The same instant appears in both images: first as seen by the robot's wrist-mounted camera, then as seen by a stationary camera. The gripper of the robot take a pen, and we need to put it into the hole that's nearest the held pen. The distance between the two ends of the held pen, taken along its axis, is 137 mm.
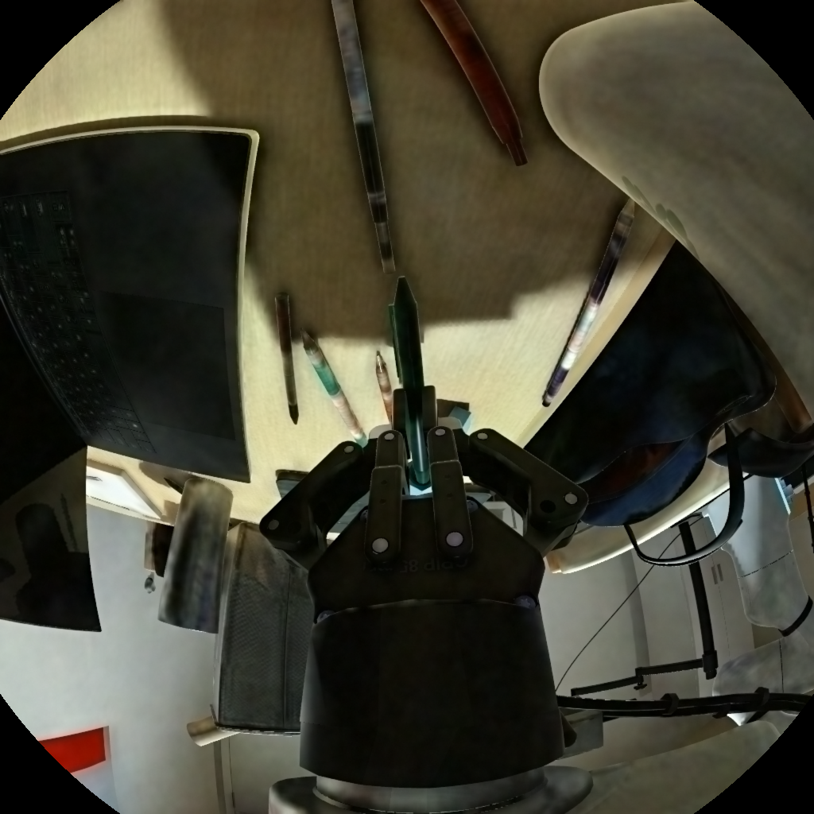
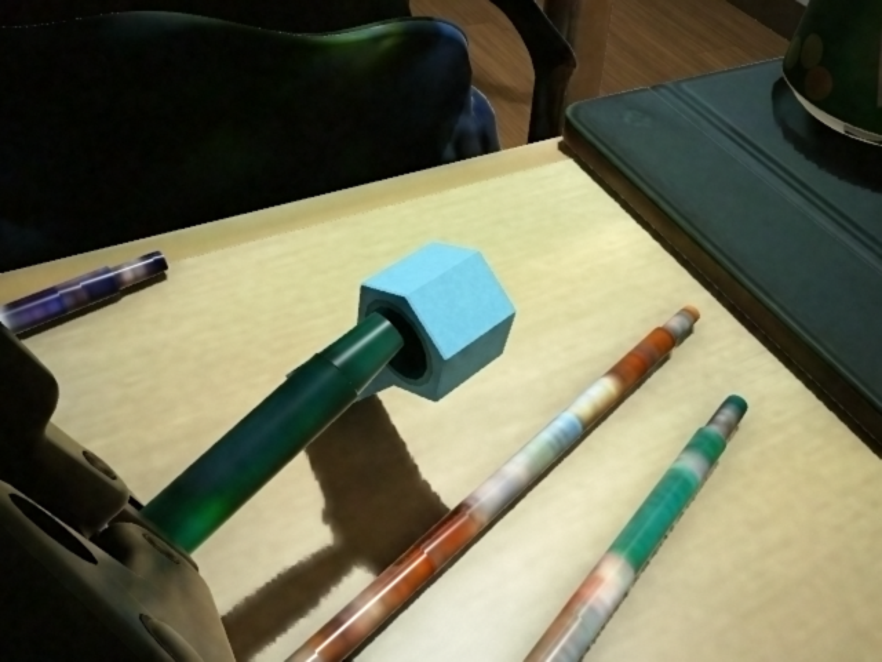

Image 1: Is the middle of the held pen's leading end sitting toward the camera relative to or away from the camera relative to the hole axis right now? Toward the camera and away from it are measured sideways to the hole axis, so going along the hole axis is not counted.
Toward
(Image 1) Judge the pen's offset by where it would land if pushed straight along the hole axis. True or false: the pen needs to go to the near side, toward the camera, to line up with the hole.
False
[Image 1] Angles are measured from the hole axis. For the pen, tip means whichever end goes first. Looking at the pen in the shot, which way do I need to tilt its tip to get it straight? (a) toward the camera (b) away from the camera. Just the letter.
b
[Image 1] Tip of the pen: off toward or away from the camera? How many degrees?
Toward, 17.2°
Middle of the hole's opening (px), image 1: [422, 472]
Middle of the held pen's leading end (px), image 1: [423, 479]
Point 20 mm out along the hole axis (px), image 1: [421, 459]
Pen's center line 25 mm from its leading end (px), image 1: [420, 453]
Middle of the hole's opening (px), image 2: [397, 343]
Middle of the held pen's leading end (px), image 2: [388, 328]
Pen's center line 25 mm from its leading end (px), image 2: [292, 415]
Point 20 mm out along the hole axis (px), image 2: [320, 394]
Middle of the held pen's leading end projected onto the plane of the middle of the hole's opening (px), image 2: [398, 322]
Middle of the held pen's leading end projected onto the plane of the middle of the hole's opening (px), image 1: [423, 480]
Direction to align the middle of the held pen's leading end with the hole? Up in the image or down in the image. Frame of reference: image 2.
Down
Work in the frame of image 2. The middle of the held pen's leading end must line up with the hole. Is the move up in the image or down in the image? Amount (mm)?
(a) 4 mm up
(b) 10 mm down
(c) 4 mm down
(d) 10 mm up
c
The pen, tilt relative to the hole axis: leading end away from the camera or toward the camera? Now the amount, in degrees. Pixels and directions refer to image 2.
14.4° toward
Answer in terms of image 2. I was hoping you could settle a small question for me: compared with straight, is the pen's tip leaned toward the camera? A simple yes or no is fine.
Yes
